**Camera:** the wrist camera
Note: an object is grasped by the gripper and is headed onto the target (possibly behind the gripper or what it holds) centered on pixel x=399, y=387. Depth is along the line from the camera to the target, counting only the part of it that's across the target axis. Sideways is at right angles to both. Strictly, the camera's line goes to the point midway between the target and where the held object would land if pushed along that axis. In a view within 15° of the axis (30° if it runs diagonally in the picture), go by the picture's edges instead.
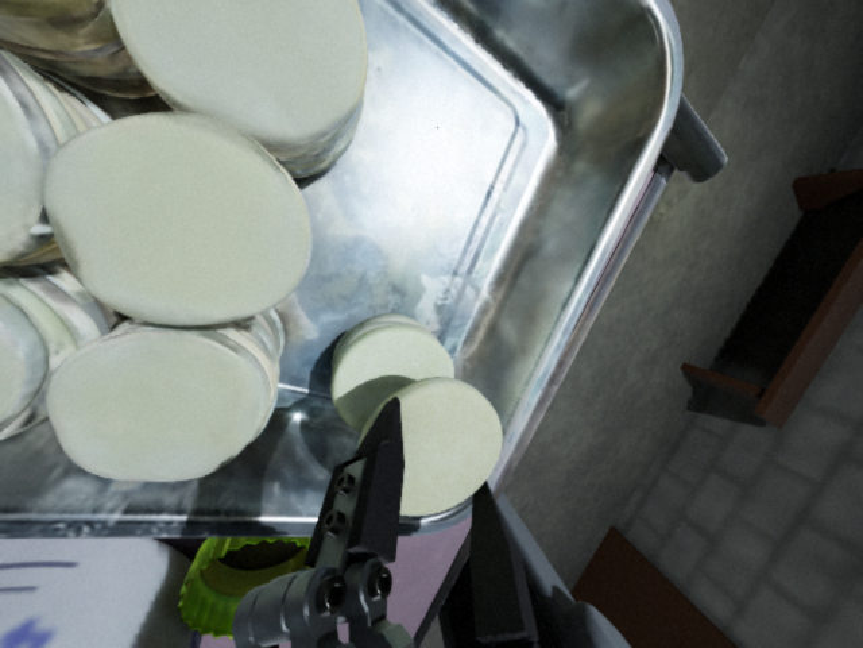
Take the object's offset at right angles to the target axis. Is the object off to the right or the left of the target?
It's off to the right.
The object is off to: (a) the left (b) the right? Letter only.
b
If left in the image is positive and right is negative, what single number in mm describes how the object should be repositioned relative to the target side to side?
+1.8 mm
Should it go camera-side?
Yes.
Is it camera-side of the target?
No.
